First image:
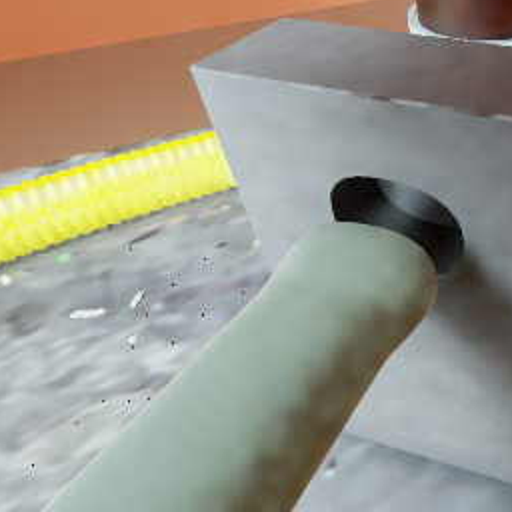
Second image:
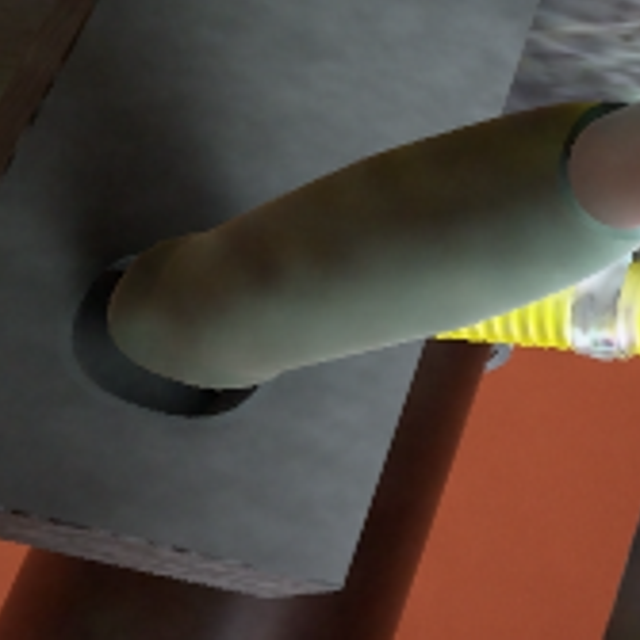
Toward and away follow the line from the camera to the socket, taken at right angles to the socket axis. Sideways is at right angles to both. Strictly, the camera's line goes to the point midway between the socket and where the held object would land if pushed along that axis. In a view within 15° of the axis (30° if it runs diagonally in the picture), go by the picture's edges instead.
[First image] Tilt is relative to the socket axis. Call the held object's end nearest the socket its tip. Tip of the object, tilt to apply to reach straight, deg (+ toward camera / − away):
7°

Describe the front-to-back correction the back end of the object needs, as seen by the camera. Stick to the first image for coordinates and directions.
Leaning away from the camera

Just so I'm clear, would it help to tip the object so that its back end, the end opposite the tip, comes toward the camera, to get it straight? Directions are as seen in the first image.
No

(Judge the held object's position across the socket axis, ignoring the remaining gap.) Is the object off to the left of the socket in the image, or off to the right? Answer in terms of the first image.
It's off to the right.

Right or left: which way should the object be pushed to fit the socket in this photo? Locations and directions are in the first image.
It should be pushed to the left.

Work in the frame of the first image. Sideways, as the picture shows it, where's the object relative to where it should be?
Too far right
